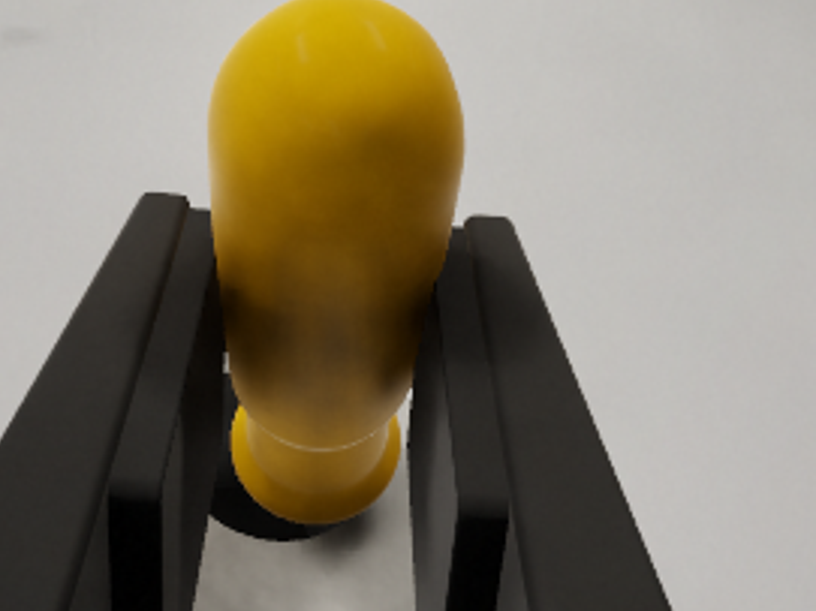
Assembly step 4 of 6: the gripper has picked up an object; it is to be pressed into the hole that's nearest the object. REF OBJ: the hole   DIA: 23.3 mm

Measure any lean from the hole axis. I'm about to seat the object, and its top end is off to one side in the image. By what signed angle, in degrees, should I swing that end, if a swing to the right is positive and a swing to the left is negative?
7°

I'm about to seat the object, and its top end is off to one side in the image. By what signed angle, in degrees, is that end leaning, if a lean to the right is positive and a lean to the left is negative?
-7°

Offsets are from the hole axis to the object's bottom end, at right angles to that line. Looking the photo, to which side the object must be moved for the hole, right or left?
Left

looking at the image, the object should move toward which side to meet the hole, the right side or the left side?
the left side

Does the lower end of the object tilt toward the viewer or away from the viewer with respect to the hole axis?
away
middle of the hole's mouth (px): (275, 450)
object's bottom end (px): (316, 447)
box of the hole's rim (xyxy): [174, 365, 372, 540]
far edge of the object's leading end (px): (343, 374)
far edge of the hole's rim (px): (307, 374)
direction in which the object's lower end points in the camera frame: [-0.10, 0.37, 0.92]
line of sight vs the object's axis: 19°
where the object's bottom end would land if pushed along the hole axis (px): (311, 457)
